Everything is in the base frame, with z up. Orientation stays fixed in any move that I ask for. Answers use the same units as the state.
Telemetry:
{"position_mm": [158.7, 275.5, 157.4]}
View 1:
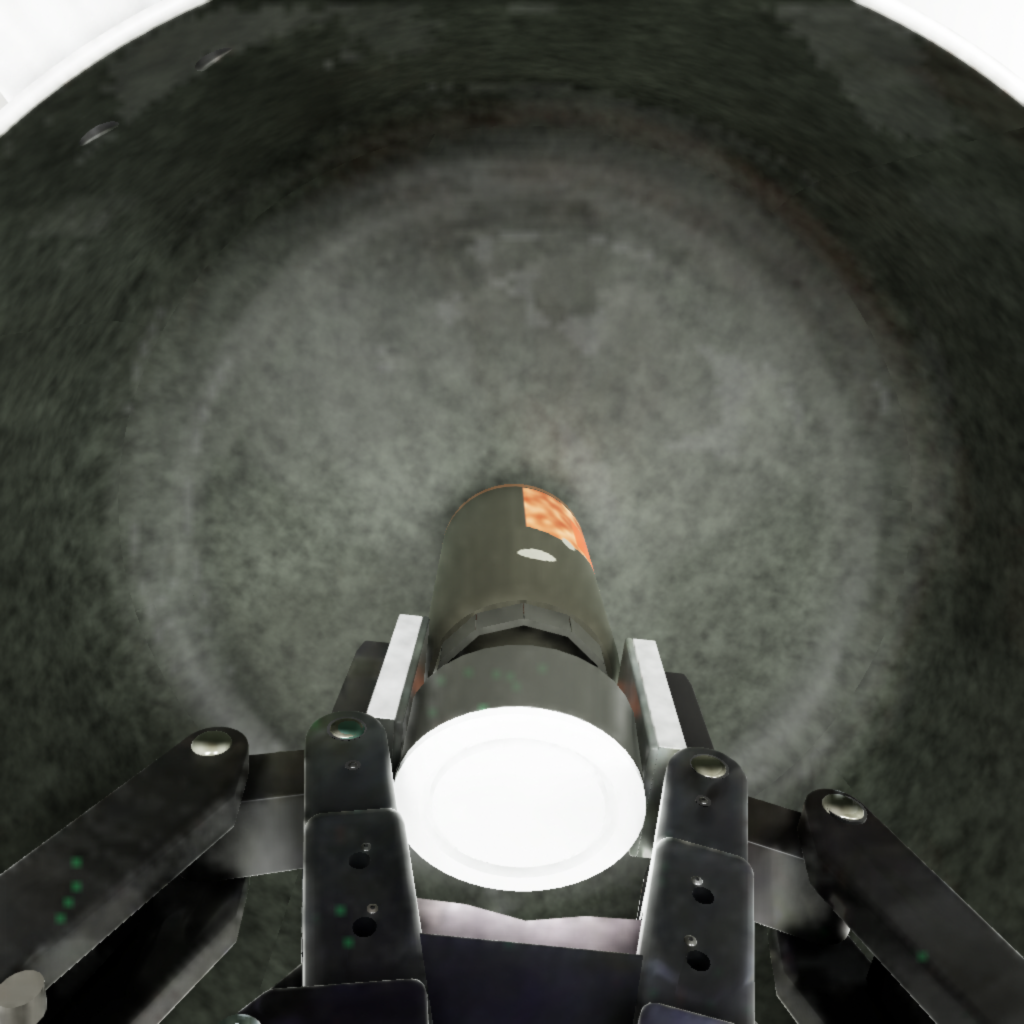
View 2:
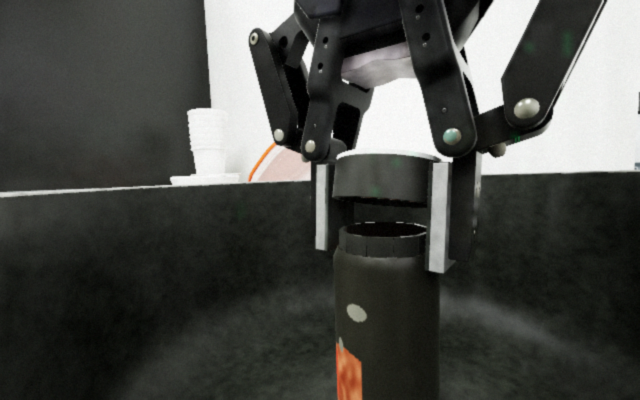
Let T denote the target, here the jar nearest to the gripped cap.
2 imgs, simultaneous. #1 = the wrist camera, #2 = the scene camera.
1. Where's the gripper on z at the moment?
157.4
